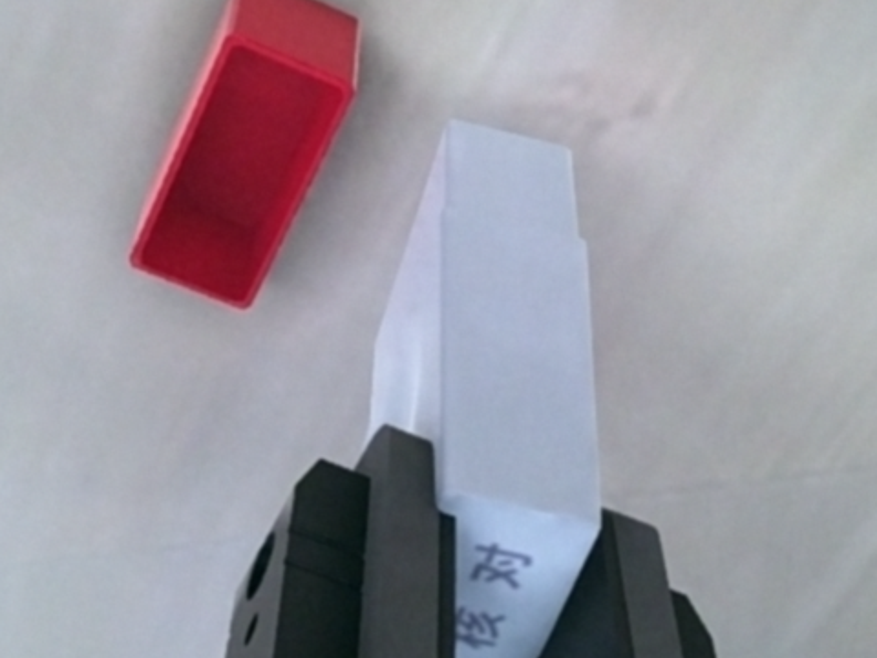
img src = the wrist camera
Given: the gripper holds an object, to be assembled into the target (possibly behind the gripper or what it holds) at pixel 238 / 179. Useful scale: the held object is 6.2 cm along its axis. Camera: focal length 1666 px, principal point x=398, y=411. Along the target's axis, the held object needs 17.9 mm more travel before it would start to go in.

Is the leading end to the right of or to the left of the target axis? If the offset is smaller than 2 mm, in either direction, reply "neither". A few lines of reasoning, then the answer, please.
Leading end at x=468, y=252, target at x=238, y=179
Gap along the axis ≈ 17.9 mm
Pushed straight in, it lands at x=465, y=182
Its miss has a component of 226.4 px right
Scale that way ≈ 7.71 px/mm
Offset = 226.4 / 7.71 = 29.4 mm
Answer: right
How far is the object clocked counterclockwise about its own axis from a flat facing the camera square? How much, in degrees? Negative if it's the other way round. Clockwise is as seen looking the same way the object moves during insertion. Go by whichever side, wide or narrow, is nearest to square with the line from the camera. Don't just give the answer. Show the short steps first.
Across its leading end, its midline runs from x=408, y=238 to x=527, y=266
Square to the camera, that would run from x=406, y=253 to x=530, y=252
So it's rolled about 16° clockwise
Answer: -16
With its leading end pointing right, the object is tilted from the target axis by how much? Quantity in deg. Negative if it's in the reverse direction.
1
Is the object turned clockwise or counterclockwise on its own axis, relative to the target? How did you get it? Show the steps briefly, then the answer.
Across its leading end, its midline runs from x=408, y=238 to x=527, y=266
Matched to the target, that would run from x=412, y=229 to x=523, y=275
So it's rolled about 10° counterclockwise
Answer: counterclockwise
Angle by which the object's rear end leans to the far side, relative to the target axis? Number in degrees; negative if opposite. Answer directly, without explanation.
4
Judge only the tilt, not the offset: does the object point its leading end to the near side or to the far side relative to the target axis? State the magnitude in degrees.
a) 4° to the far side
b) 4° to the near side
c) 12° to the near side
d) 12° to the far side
b
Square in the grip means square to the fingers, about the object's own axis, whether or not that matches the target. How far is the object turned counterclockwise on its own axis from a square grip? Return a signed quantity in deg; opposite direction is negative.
10
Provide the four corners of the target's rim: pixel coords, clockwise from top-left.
x=232, y=39, x=348, y=90, x=243, y=305, x=135, y=263
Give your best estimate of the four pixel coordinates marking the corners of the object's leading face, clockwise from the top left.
x=448, y=117, x=573, y=148, x=486, y=373, x=373, y=347
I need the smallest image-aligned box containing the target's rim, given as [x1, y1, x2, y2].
[135, 39, 348, 305]
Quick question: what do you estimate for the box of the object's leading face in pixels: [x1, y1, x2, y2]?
[373, 117, 573, 373]
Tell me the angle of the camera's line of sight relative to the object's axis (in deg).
35°
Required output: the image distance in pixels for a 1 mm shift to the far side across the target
6.9
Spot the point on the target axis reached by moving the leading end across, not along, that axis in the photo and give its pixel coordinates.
x=225, y=249
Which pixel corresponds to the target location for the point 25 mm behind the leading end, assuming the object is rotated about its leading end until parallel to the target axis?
x=474, y=369
